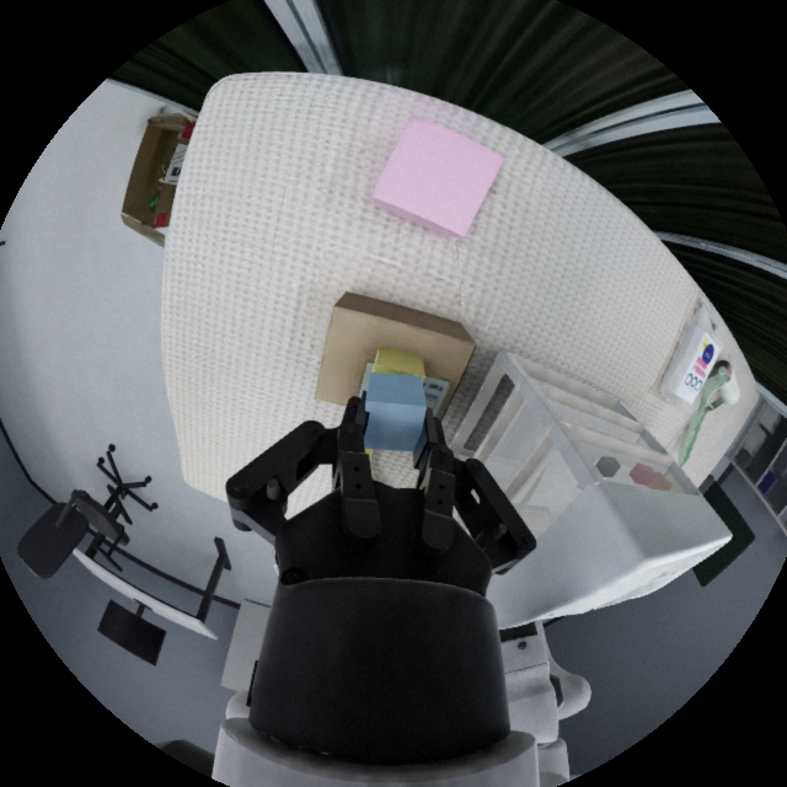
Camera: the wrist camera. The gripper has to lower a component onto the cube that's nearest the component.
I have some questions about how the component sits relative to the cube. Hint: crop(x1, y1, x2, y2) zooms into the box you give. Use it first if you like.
crop(330, 320, 460, 450)
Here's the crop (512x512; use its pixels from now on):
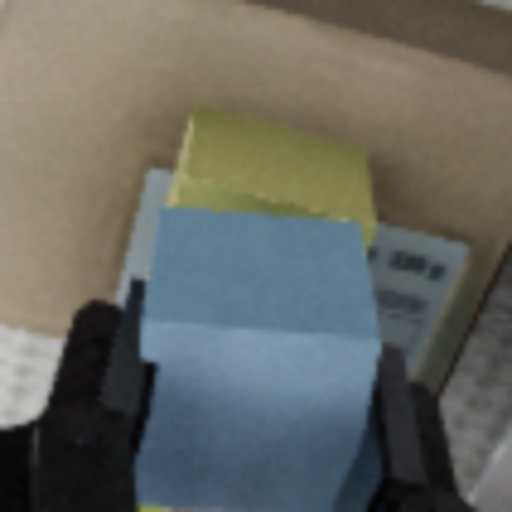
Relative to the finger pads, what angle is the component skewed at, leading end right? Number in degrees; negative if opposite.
-2
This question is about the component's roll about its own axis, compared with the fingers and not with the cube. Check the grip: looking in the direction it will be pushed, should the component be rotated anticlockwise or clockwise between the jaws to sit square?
It should be rotated clockwise between the jaws.
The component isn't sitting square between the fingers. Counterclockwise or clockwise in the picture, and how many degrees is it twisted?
Counterclockwise, 11°
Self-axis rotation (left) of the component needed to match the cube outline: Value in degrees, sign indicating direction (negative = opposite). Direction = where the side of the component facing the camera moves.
-11
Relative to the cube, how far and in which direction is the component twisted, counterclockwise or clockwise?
It's twisted 11° counterclockwise.
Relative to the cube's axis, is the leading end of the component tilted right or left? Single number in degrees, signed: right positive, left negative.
0
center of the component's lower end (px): (250, 300)
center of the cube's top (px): (252, 286)
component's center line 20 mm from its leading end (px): (250, 368)
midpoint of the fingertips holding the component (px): (250, 379)
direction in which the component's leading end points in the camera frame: [0.00, -0.52, 0.85]
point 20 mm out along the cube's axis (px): (252, 347)
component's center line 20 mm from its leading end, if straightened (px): (250, 365)
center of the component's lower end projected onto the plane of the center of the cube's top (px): (250, 275)
